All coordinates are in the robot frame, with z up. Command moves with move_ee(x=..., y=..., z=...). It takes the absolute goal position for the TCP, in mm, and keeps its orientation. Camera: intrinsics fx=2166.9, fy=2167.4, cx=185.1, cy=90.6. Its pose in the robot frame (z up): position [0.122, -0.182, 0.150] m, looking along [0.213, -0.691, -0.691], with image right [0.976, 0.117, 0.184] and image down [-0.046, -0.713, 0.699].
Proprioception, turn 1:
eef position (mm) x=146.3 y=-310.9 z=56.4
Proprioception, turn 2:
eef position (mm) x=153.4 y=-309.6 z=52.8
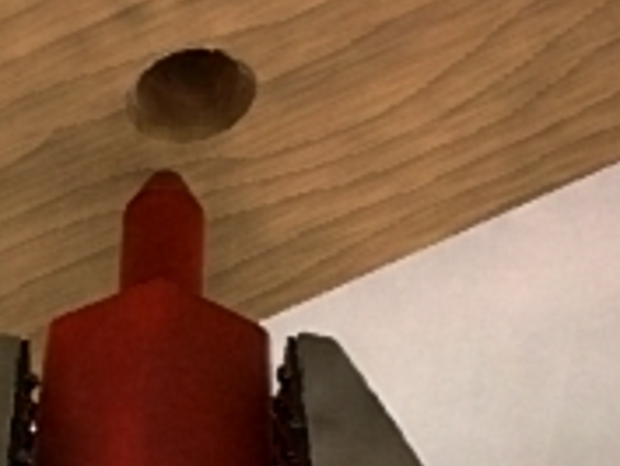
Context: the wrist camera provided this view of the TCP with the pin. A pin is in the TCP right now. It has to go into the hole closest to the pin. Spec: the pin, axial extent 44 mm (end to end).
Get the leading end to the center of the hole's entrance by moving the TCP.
move_ee(x=154.7, y=-300.8, z=51.4)
